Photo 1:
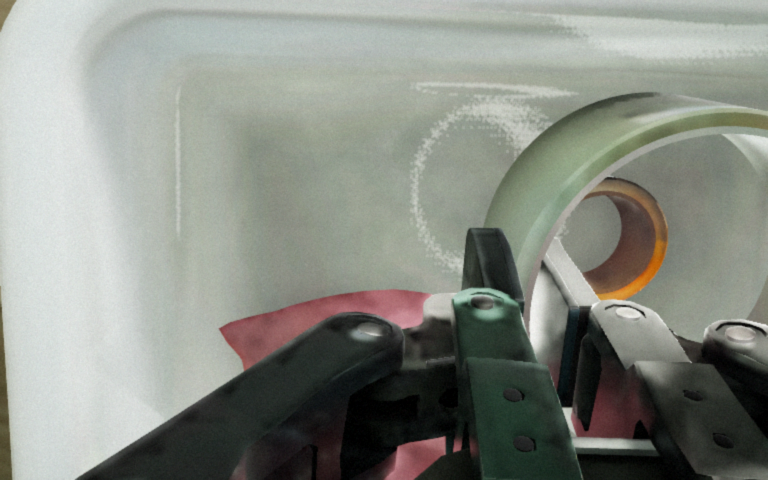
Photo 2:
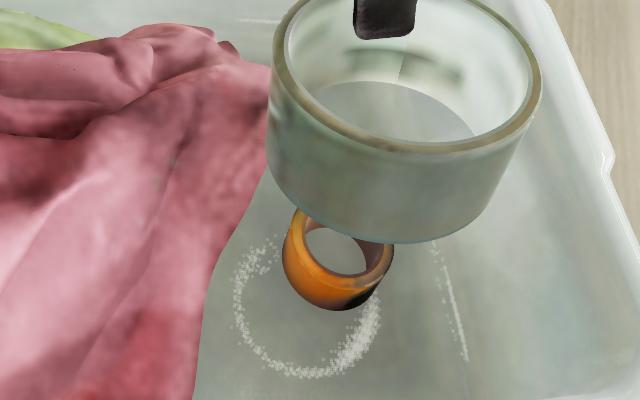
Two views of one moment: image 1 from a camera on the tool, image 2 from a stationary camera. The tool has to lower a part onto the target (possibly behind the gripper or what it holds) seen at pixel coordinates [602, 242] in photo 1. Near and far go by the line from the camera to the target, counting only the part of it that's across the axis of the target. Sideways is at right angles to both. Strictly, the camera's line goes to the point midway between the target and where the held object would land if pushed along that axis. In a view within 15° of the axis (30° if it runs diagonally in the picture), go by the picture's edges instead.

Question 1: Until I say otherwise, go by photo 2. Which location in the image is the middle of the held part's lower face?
[382, 150]

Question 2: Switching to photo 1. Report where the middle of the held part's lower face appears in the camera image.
[634, 255]

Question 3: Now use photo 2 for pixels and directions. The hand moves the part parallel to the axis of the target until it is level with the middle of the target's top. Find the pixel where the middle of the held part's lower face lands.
[351, 213]

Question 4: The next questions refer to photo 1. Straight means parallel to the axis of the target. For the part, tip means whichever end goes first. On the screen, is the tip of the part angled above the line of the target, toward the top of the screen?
Yes

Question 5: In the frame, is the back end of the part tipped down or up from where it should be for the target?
down

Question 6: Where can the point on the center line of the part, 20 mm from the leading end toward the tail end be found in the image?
[661, 278]

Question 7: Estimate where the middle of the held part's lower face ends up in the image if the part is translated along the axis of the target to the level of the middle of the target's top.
[571, 226]

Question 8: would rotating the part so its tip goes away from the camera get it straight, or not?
no

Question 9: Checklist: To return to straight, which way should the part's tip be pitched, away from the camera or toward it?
The tip should be pitched 4° toward the camera.

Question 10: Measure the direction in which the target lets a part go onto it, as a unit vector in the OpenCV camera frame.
[-0.12, -0.19, 0.97]

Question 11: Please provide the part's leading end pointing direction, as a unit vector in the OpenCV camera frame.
[-0.01, -0.26, 0.96]

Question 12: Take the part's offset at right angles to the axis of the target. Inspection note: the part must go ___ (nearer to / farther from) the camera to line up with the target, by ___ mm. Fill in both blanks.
Farther from, 12.2 mm

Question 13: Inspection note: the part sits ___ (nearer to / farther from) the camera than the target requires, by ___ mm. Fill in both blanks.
Nearer to, 12.2 mm

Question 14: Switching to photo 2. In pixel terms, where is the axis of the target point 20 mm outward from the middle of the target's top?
[356, 212]

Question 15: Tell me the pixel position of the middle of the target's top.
[344, 236]

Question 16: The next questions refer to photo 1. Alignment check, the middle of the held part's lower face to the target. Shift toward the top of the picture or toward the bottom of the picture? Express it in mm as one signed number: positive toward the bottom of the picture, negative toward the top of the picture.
+0.5

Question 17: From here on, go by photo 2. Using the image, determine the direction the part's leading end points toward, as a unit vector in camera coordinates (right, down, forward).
[-0.11, 0.61, 0.79]

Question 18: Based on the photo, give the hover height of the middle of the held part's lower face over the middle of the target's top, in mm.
46.3

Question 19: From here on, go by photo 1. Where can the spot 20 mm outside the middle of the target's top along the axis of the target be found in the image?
[628, 254]

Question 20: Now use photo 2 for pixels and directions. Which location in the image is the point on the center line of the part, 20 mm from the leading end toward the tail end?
[393, 112]

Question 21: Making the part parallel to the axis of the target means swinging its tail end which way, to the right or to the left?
right

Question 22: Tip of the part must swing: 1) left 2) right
1
